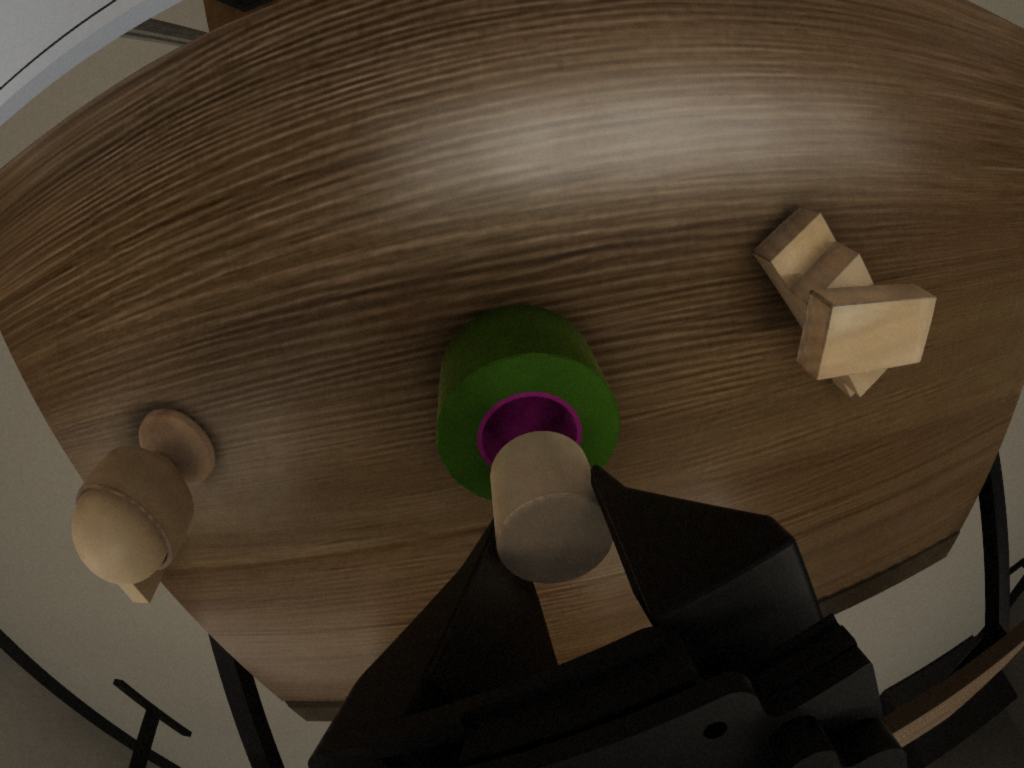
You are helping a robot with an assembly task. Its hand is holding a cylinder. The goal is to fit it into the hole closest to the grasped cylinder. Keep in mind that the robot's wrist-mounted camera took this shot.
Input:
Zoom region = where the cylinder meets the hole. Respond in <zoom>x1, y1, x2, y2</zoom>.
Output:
<zoom>370, 300, 660, 590</zoom>
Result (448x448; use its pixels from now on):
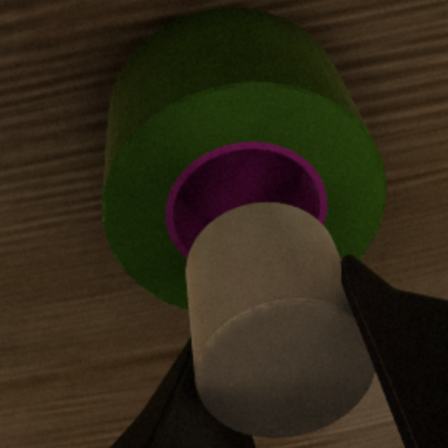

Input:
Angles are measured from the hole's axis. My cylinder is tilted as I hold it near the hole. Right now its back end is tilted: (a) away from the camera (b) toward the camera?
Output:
b

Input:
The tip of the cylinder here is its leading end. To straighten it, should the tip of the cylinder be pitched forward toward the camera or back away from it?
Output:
The tip should be pitched forward toward the camera.

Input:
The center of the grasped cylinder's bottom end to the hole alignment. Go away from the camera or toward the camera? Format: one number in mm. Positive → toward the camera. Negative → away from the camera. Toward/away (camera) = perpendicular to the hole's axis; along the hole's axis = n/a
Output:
0.6

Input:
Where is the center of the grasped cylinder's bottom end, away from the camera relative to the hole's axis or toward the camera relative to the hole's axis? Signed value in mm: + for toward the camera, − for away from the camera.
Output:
-0.6

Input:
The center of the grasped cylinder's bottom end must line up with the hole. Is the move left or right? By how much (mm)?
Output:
Left, 0.6 mm

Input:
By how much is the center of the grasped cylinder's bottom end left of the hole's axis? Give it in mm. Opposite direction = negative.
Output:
-0.6

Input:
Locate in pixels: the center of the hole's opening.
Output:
(247, 213)

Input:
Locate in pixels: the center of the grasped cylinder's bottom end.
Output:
(262, 268)

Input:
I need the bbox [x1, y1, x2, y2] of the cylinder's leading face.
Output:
[186, 201, 336, 329]

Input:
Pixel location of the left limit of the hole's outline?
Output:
(173, 228)

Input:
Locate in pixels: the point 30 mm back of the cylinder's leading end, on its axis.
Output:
(286, 374)

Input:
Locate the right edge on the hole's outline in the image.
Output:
(321, 197)

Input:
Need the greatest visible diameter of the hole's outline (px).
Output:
148 px

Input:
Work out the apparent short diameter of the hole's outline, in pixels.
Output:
121 px

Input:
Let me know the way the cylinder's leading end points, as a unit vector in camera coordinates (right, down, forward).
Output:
[-0.08, -0.40, 0.91]

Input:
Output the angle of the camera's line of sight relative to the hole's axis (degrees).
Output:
37°

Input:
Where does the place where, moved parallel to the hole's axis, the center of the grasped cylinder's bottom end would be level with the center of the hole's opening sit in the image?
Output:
(250, 215)

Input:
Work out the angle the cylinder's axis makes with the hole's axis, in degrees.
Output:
6°
